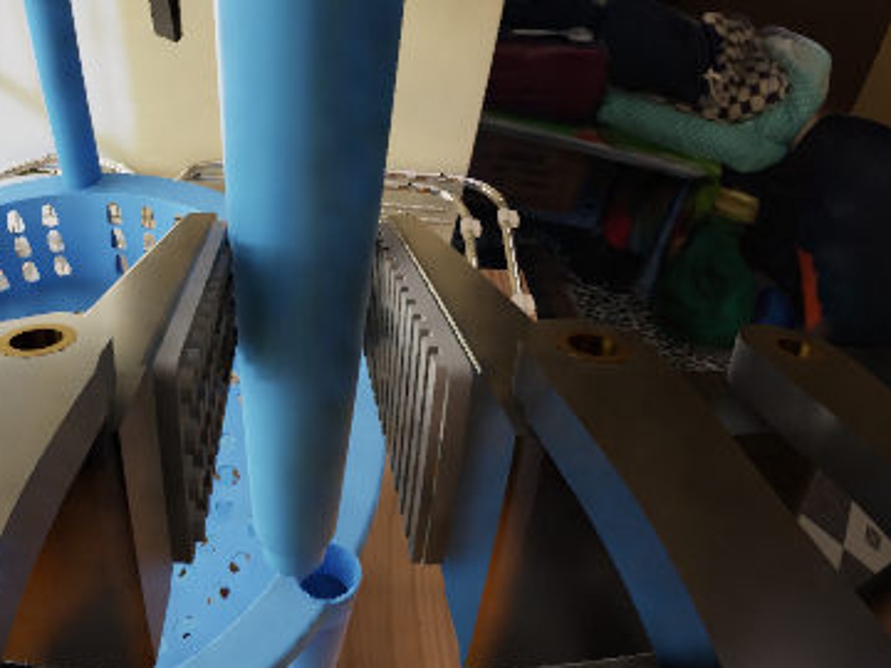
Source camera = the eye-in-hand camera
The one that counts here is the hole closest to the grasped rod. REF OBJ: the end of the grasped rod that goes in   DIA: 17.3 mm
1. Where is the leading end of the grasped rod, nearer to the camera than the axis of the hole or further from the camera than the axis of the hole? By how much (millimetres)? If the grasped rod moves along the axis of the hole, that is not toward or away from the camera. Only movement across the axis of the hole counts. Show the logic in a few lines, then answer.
Lower end at [294, 549], hole at [326, 571]
Gap along the axis ≈ 29.2 mm
Pushed straight in, it lands at [293, 586]
Its miss has a component of 17.5 px nearer to the camera
Scale that way ≈ 2.9 px/mm
Offset = 17.5 / 2.9 = 6.0 mm
So: Nearer, 6.0 mm
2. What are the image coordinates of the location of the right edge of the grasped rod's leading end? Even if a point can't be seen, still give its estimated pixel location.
[325, 552]
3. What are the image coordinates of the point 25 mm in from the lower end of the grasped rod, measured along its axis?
[295, 509]
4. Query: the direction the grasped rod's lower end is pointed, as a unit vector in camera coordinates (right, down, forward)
[-0.02, 0.64, 0.77]
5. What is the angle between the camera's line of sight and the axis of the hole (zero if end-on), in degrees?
22°
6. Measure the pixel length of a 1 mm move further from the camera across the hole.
2.9
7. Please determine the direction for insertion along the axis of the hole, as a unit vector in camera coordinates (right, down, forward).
[-0.02, 0.64, 0.77]
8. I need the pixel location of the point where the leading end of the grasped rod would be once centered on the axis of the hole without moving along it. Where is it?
[331, 533]
